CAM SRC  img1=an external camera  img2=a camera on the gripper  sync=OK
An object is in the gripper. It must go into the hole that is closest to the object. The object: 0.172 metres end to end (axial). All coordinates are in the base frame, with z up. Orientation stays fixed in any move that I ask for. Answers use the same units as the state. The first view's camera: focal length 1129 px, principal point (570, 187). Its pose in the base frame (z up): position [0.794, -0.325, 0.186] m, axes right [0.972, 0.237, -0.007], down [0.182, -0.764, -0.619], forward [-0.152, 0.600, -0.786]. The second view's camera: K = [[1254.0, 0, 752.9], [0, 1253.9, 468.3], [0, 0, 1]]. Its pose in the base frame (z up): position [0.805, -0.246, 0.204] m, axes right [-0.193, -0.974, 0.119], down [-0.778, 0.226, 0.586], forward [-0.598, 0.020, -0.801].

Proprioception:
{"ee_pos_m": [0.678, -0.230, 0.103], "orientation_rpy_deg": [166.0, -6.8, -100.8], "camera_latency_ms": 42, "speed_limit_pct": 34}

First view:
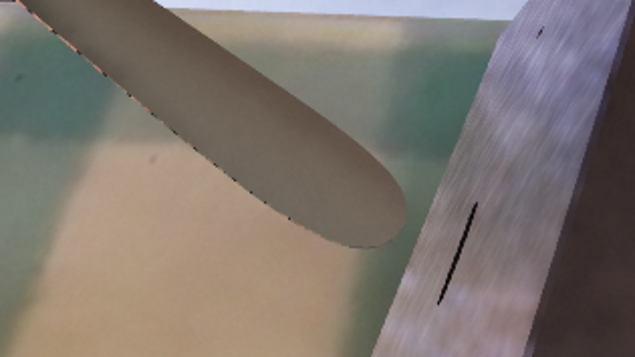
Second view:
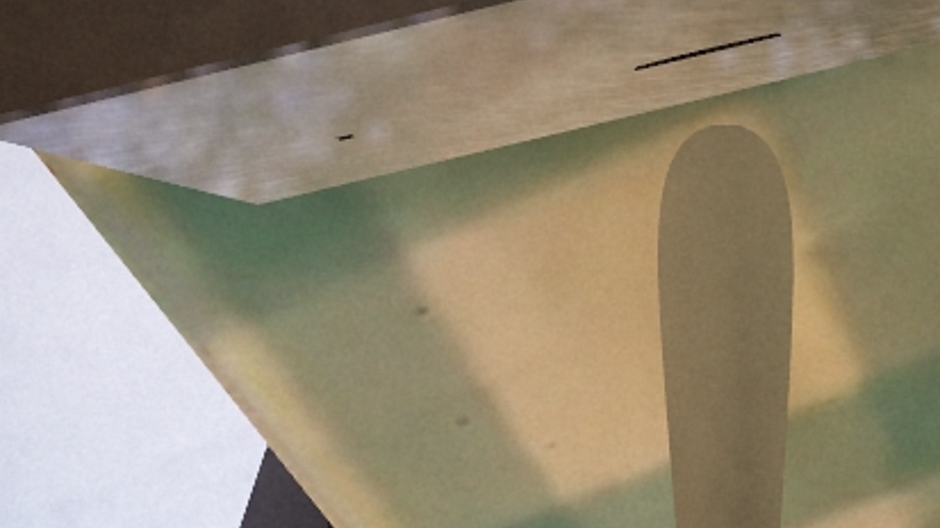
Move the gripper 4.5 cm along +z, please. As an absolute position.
[0.678, -0.230, 0.148]
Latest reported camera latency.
42 ms
